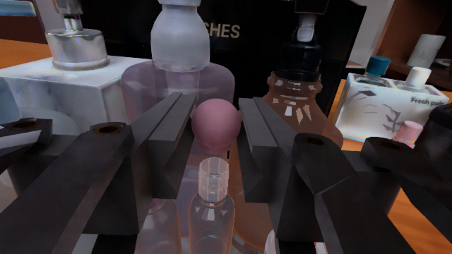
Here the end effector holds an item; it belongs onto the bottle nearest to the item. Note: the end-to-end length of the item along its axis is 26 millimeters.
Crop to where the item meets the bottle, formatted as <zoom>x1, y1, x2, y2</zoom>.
<zoom>160, 70, 300, 210</zoom>
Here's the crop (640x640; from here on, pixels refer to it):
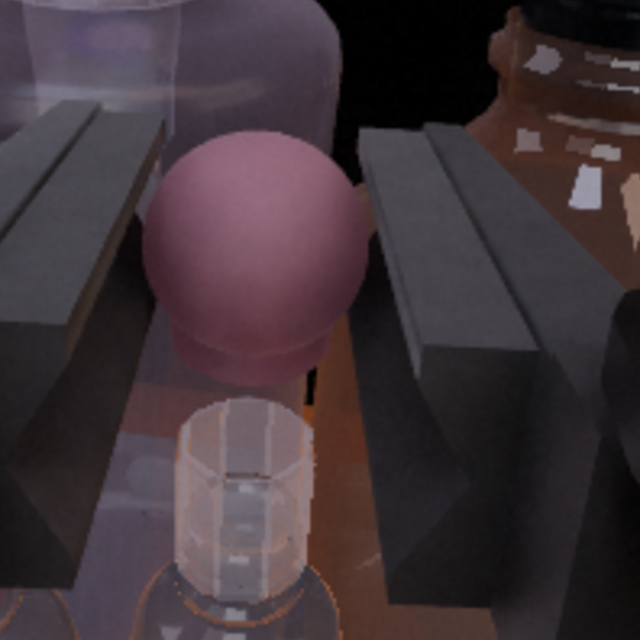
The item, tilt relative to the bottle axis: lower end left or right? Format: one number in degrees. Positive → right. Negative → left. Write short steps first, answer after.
Lower end at (250, 333)
20 mm back along its center line: (259, 190)
If it were straight, that would be at (257, 183)
The difference has a component of 1.8 px right
At about 9.18 px/mm, that's 1.8 / 9.18 = 0.2 mm
Its back end leans asin(0.2 / 20) = 1° that way, so its lower end points left
Answer: -1
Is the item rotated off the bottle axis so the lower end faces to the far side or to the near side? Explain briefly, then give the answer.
Lower end at (250, 333)
20 mm back along its center line: (259, 190)
If it were straight, that would be at (257, 183)
The difference has a component of 6.0 px to the near side
At about 3.98 px/mm, that's 6.0 / 3.98 = 1.5 mm
Its back end leans asin(1.5 / 20) = 4° that way, so its lower end points to the far side
Answer: far side
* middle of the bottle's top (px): (247, 438)
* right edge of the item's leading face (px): (330, 337)
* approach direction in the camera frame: [-0.06, 0.86, 0.50]
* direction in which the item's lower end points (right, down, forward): [-0.08, 0.82, 0.56]
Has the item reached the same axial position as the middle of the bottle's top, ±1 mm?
no
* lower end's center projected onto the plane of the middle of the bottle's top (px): (245, 438)
